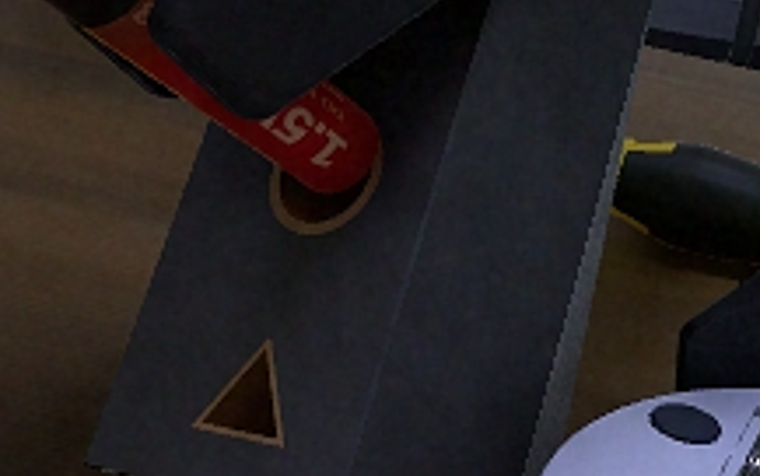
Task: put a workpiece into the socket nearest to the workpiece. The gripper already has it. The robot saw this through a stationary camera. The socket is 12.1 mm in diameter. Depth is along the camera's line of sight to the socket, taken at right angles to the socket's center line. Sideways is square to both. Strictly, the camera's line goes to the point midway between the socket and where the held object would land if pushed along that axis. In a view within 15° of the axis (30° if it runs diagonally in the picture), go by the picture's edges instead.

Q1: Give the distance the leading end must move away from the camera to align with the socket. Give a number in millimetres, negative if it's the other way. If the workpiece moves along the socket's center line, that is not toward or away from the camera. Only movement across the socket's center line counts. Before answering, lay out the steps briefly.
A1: Leading end at (341,153), socket at (325,172)
Gap along the axis ≈ 0.4 mm
Pushed straight in, it lands at (343,154)
Its miss has a component of 3.8 px towards the camera
Scale that way ≈ 6.78 px/mm
Offset = 3.8 / 6.78 = 0.6 mm
Final answer: +0.6
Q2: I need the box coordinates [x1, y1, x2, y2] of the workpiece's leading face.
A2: [301, 111, 381, 195]
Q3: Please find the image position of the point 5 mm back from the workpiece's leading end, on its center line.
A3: (314,132)
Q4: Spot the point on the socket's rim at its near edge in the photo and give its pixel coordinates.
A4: (359,197)
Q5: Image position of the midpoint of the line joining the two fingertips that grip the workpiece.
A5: (158,71)
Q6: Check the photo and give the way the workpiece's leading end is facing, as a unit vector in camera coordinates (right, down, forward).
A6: [0.37, 0.34, 0.86]
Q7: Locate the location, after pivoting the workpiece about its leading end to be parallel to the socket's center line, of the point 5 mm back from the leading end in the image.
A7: (314,132)
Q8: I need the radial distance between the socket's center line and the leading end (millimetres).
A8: 2.8 mm
